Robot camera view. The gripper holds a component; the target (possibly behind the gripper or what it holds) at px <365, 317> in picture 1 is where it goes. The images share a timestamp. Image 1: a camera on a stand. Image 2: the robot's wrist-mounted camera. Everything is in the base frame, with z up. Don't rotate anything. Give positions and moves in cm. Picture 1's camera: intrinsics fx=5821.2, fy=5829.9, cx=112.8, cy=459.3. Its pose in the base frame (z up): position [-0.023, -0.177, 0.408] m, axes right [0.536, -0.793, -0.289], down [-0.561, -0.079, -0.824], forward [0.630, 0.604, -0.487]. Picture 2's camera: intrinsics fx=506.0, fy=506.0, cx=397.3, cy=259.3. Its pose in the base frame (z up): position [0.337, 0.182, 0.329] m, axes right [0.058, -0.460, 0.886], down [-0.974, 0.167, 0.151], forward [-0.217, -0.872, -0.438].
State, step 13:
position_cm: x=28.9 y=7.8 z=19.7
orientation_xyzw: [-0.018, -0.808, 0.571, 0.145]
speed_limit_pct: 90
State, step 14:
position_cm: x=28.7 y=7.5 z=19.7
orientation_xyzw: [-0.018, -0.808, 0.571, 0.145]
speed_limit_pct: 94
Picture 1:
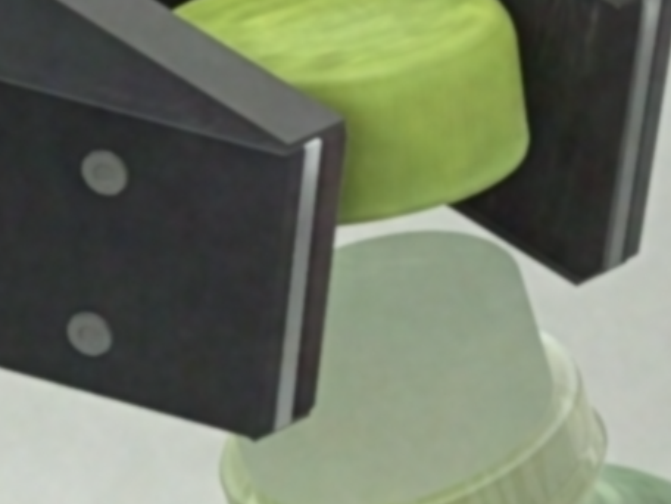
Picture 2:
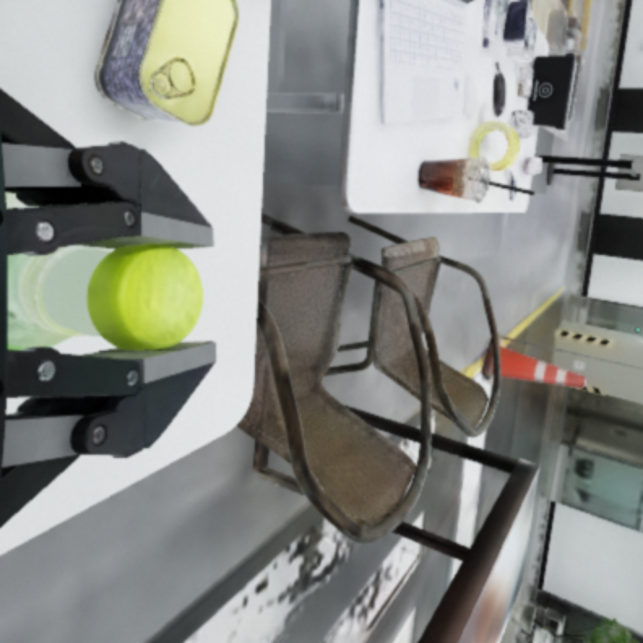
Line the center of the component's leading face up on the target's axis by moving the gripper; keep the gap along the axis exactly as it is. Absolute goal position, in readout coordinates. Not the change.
x=28.5 y=7.6 z=19.7

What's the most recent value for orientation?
[-0.018, -0.808, 0.571, 0.145]
